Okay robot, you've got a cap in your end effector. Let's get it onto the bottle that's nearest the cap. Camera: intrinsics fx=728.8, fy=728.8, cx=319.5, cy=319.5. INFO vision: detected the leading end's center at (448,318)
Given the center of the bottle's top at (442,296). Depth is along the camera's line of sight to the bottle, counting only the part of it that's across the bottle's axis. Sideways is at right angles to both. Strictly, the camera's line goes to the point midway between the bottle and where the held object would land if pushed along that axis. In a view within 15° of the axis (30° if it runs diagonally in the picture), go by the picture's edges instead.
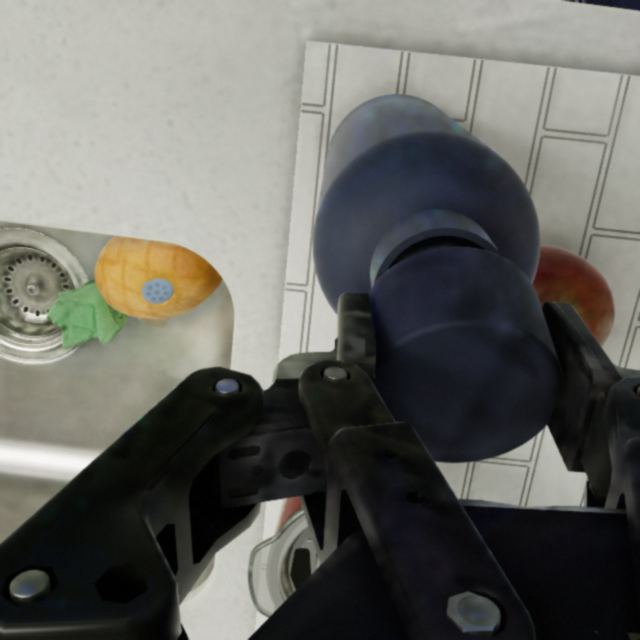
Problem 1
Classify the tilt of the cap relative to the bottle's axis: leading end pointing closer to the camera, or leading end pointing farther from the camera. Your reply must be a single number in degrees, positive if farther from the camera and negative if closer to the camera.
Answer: -16

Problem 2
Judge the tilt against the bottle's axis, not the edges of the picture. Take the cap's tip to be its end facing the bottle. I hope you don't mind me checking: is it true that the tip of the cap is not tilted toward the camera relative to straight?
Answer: No

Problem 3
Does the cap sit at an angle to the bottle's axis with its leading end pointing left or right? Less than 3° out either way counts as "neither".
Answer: Right

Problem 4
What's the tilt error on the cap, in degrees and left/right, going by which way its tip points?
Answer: 7° right

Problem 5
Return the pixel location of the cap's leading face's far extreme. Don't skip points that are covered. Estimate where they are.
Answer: (473,378)

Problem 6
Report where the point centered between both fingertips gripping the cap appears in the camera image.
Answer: (449,331)

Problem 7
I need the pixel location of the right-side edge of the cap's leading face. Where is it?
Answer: (537,294)

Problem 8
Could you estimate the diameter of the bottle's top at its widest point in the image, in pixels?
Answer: 142 px

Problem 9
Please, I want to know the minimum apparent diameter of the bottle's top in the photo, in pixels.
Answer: 130 px

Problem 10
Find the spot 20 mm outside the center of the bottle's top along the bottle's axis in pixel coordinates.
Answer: (452,324)

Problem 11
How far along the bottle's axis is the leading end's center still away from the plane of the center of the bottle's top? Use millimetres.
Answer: 15.4 mm

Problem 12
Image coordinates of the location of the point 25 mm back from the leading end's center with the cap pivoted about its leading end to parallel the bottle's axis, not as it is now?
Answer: (464,361)

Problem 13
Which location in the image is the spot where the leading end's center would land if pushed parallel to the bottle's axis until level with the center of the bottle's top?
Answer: (440,297)

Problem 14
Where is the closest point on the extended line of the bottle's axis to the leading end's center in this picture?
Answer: (450,317)
